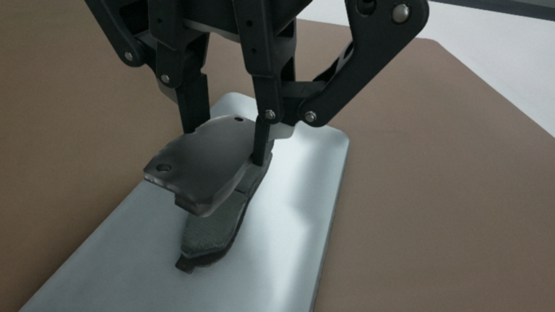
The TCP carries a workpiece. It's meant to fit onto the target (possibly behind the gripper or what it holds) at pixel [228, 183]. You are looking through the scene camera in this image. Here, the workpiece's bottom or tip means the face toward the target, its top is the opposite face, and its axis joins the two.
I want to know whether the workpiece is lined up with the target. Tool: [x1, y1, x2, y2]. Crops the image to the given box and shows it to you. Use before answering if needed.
[60, 42, 330, 312]
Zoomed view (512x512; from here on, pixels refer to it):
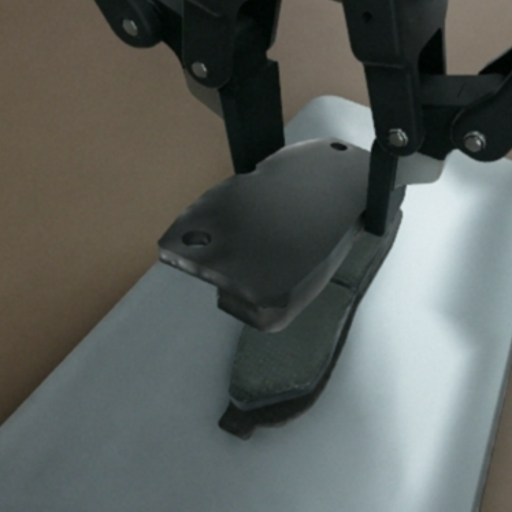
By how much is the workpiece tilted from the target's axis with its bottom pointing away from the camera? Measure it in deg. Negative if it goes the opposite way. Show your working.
If it were straight, the workpiece would be seen about 38° from end-on
It's seen about 54° from end-on
Its top leans 54 - 38 = 16° further from the camera, so its bottom points nearer to the camera
Answer: -16
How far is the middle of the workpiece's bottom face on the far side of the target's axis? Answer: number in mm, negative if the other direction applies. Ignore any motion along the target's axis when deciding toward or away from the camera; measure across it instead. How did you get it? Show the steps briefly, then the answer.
Bottom at (322,235), target at (319,268)
Gap along the axis ≈ 25.9 mm
Pushed straight on, it lands at (321,278)
Its miss has a component of 10.9 px nearer to the camera
Scale that way ≈ 2.32 px/mm
Offset = 10.9 / 2.32 = 4.7 mm
Answer: -4.7
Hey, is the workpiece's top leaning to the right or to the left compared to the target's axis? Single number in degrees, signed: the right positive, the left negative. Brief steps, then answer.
Bottom at (322,235)
10 mm back along its center line: (327,209)
If it were straight, that would be at (323,214)
The difference has a component of 4.2 px to the right
At about 3.33 px/mm, that's 4.2 / 3.33 = 1.3 mm
Its top leans asin(1.3 / 10) = 7° that way, so its bottom points to the left
Answer: +7
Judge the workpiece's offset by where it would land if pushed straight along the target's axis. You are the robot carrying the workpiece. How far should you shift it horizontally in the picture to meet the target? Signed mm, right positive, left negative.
-0.8 mm
